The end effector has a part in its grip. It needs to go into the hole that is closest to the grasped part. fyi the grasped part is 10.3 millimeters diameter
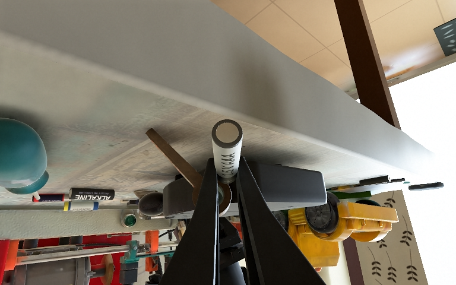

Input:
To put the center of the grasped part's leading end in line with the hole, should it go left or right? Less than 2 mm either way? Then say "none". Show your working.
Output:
Leading end at (226, 174), hole at (211, 195)
Gap along the axis ≈ 20.1 mm
Pushed straight in, it lands at (226, 181)
Its miss has a component of 14.0 px right
Scale that way ≈ 1.83 px/mm
Offset = 14.0 / 1.83 = 7.7 mm
Answer: left
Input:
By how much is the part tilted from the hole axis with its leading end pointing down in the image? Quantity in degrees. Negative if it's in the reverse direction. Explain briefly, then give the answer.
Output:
Leading end at (226, 174)
30 mm back along its center line: (226, 149)
If it were straight, that would be at (227, 158)
The difference has a component of 9.0 px up in the image
At about 2.6 px/mm, that's 9.0 / 2.6 = 3.5 mm
Its tail end leans asin(3.5 / 30) = 7° that way, so its leading end points down in the image
Answer: 7
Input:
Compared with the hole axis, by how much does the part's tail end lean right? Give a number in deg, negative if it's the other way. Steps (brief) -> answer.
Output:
Leading end at (226, 174)
30 mm back along its center line: (226, 149)
If it were straight, that would be at (227, 158)
The difference has a component of 0.8 px left
At about 2.7 px/mm, that's 0.8 / 2.7 = 0.3 mm
Its tail end leans asin(0.3 / 30) = 1° that way, so its leading end points right
Answer: -1
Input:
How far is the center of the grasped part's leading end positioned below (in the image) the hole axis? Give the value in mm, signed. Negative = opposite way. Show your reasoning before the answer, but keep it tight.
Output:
Leading end at (226, 174), hole at (211, 195)
Gap along the axis ≈ 20.1 mm
Pushed straight in, it lands at (226, 181)
Its miss has a component of 13.5 px up in the image
Scale that way ≈ 1.84 px/mm
Offset = 13.5 / 1.84 = 7.3 mm
Answer: -7.3
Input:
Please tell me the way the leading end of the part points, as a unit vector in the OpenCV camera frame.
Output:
[-0.01, 0.42, 0.91]
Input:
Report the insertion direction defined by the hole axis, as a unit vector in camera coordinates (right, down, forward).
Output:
[-0.02, 0.31, 0.95]
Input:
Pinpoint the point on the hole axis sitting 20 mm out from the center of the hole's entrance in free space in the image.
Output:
(210, 190)
